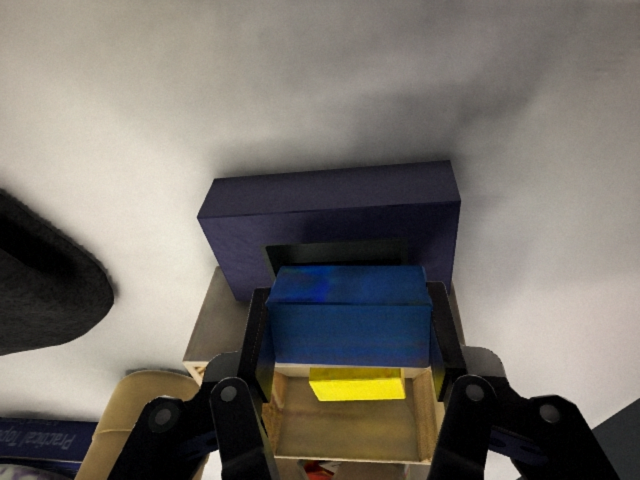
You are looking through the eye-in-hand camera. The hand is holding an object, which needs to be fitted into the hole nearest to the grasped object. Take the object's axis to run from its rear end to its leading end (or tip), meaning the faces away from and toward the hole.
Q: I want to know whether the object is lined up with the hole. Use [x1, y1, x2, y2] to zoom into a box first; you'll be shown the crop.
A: [200, 160, 520, 480]
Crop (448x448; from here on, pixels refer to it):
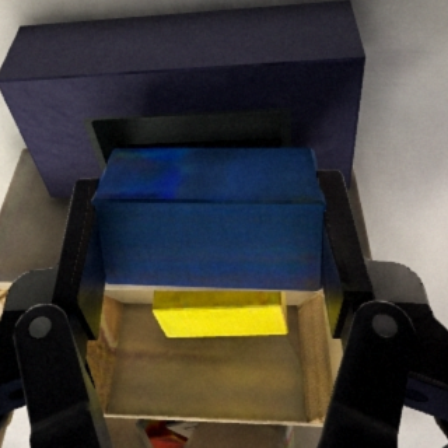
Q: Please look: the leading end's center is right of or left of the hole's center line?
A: Right
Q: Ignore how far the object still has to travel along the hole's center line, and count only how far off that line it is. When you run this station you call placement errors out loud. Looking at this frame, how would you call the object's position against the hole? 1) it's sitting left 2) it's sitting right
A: 2
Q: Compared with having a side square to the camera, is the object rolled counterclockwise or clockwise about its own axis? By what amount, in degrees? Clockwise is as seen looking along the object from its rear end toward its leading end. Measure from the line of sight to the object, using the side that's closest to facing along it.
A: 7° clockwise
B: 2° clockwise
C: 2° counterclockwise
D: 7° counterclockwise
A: D
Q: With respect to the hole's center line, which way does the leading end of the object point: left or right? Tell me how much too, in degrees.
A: Right, 3°
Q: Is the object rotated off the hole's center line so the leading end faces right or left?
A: Right
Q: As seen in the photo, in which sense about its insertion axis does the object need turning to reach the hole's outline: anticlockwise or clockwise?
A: anticlockwise
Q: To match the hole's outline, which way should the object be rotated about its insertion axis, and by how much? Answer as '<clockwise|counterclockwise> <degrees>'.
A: counterclockwise 2
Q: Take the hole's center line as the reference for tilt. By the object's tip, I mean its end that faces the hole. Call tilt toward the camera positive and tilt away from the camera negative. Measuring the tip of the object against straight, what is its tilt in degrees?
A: -18°
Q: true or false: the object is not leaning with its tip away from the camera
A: false
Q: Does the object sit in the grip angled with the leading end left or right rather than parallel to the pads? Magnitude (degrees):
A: Right, 3°
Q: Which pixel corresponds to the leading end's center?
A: (212, 188)
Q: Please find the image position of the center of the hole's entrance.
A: (190, 147)
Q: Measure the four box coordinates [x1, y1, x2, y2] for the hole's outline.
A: [90, 110, 284, 179]
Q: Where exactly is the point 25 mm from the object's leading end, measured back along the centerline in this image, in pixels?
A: (208, 240)
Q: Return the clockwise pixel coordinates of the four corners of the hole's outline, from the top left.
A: (90, 120), (283, 110), (284, 174), (110, 179)
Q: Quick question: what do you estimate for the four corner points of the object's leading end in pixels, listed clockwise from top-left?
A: (112, 147), (314, 146), (311, 228), (122, 225)
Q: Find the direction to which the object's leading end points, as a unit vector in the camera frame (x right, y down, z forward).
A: [0.13, -0.43, 0.89]
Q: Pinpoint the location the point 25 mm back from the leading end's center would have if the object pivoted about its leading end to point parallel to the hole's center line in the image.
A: (210, 260)
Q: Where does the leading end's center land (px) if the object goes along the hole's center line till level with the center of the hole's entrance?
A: (214, 149)
